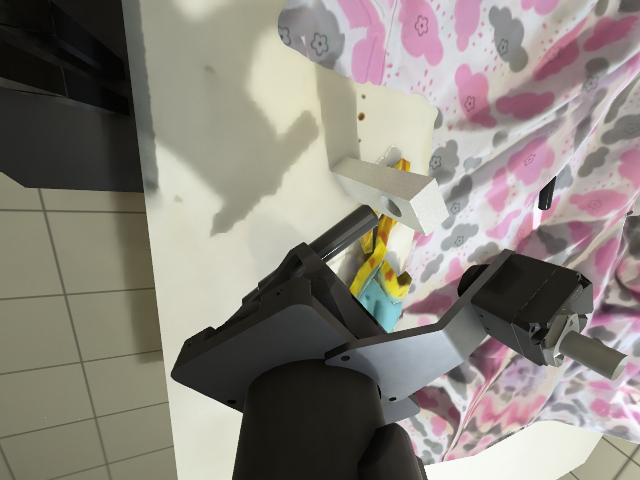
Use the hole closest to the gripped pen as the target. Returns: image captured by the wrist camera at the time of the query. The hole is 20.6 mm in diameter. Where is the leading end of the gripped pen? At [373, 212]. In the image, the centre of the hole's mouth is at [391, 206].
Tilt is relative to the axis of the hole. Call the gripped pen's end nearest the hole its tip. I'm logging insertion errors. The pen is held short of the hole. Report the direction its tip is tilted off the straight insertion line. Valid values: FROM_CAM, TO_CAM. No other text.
TO_CAM
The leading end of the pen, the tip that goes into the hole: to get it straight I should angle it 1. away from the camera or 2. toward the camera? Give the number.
1
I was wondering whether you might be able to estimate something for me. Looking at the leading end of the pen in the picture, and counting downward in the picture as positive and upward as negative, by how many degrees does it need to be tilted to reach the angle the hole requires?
-6°
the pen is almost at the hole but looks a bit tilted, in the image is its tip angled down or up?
its tip is angled down.
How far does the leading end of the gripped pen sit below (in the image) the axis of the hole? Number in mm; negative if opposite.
-6
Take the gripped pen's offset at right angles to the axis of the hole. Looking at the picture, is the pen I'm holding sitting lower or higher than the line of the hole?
higher
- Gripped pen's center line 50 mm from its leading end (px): [318, 252]
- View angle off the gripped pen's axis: 83 degrees
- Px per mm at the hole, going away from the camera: 0.5
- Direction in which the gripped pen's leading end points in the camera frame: [0.80, -0.60, -0.11]
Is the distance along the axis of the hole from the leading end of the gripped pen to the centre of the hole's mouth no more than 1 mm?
No
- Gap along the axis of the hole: 13 mm
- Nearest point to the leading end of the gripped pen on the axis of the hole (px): [378, 218]
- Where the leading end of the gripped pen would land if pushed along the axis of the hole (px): [385, 200]
